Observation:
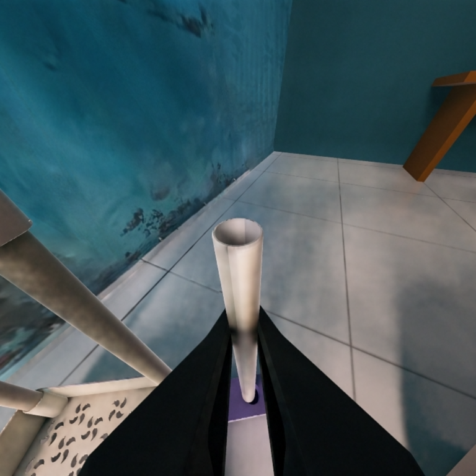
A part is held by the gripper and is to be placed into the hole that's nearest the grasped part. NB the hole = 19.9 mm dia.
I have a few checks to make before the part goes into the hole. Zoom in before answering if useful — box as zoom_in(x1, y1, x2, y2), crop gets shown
zoom_in(200, 340, 300, 440)
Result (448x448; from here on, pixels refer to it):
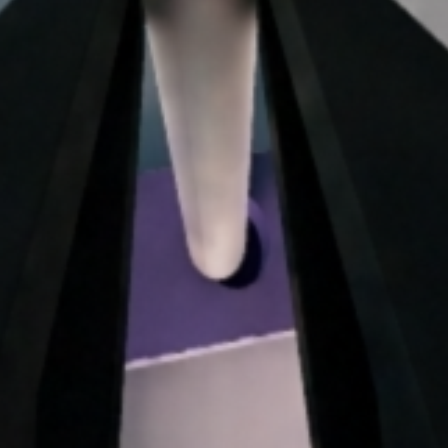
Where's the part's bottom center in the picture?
[216, 239]
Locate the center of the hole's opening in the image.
[234, 238]
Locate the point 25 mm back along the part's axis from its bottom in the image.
[215, 219]
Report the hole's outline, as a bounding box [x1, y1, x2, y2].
[198, 191, 269, 289]
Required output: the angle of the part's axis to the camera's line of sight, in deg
8°
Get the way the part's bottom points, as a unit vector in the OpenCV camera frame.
[0.05, 0.79, 0.61]
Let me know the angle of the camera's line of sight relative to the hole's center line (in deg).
7°
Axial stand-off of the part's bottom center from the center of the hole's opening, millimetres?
Hard to tell when looking along the axis: roughly 0 to 20 mm. A look from the side would settle it.
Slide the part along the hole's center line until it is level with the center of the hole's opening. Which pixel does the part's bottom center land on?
[215, 241]
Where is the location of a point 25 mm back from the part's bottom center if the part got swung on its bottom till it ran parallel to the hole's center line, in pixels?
[221, 224]
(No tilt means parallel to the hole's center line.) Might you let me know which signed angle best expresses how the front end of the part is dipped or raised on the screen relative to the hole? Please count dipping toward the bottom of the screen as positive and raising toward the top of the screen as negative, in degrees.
+3°
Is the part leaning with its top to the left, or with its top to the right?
Top to the left
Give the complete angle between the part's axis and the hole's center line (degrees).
4°
